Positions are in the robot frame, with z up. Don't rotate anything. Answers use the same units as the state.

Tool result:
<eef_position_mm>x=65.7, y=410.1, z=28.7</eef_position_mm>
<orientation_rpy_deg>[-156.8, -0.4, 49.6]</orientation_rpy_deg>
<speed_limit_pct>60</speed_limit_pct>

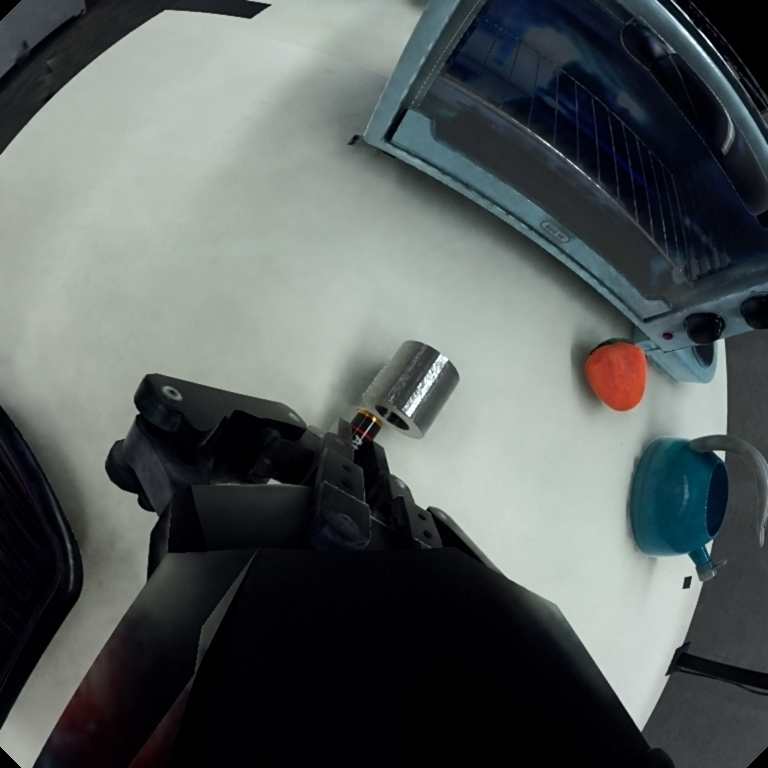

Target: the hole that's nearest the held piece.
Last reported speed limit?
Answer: 60%
